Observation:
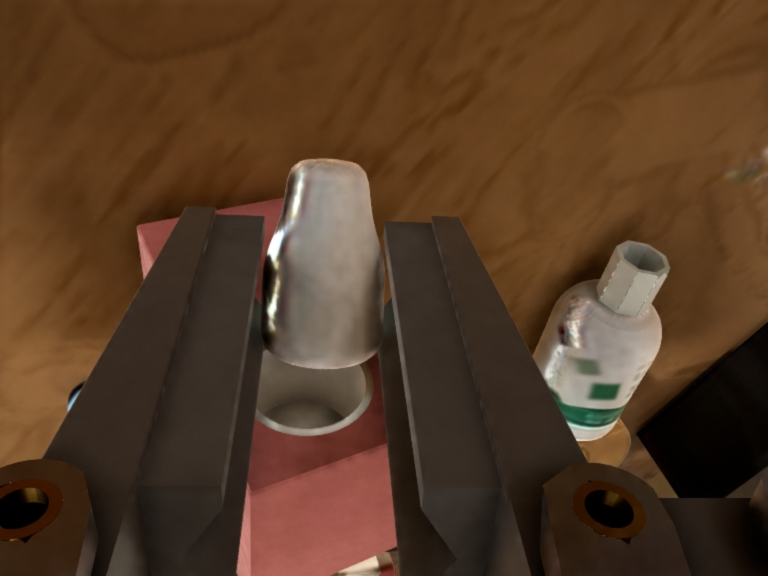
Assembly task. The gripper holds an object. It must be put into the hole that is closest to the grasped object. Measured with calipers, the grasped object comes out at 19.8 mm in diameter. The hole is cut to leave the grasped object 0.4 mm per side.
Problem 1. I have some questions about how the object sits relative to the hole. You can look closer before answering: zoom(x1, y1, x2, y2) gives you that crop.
zoom(160, 90, 560, 490)
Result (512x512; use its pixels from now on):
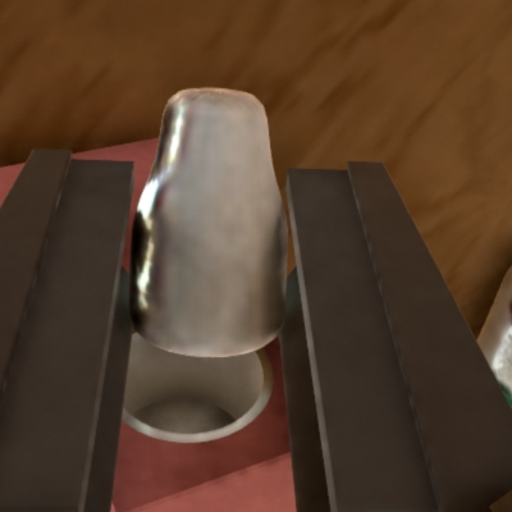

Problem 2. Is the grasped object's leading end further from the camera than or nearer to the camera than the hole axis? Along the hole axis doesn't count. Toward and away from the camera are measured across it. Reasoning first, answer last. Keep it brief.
Leading end at (206,328), hole at (187,372)
Gap along the axis ≈ 10.5 mm
Pushed straight in, it lands at (201,381)
Its miss has a component of 7.9 px nearer to the camera
Scale that way ≈ 5.7 px/mm
Offset = 7.9 / 5.7 = 1.4 mm
Final answer: nearer

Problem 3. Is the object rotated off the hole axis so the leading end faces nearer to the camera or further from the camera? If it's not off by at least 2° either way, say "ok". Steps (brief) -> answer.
If it were straight, the object would be seen about 43° from end-on
It's seen about 65° from end-on
Its rear end leans 65 - 43 = 22° further from the camera, so its leading end points nearer to the camera
Final answer: nearer

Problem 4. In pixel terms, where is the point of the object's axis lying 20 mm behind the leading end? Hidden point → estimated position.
(215,177)

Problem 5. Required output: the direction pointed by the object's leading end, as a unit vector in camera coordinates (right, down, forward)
[-0.08, 0.94, 0.33]

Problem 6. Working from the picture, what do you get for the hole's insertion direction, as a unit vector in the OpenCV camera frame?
[-0.12, 0.74, 0.66]

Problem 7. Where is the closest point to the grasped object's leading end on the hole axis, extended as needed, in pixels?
(191,319)

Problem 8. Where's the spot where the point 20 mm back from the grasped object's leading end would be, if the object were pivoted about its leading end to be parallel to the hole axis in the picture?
(217,208)
